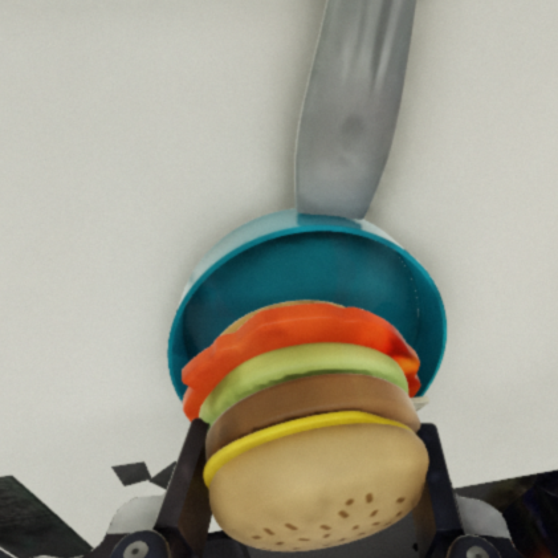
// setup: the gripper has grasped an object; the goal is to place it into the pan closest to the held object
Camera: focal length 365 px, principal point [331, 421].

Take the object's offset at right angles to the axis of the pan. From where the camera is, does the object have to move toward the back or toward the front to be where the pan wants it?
back

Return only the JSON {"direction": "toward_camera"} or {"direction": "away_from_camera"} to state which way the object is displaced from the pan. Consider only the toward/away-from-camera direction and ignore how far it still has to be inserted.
{"direction": "toward_camera"}

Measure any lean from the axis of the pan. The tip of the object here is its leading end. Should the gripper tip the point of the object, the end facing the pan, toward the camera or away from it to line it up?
Away from it

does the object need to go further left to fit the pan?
no

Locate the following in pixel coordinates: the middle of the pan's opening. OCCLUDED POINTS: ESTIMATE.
[315, 371]

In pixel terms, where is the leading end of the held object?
[294, 359]

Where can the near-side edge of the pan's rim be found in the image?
[287, 234]

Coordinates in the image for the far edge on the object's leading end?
[305, 399]

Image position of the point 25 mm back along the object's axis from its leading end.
[306, 419]

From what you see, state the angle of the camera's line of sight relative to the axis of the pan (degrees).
41

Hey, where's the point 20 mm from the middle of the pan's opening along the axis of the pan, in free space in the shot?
[323, 404]

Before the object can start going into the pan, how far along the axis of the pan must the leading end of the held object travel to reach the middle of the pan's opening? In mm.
11.1 mm

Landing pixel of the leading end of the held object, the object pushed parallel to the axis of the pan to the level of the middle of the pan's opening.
[290, 341]
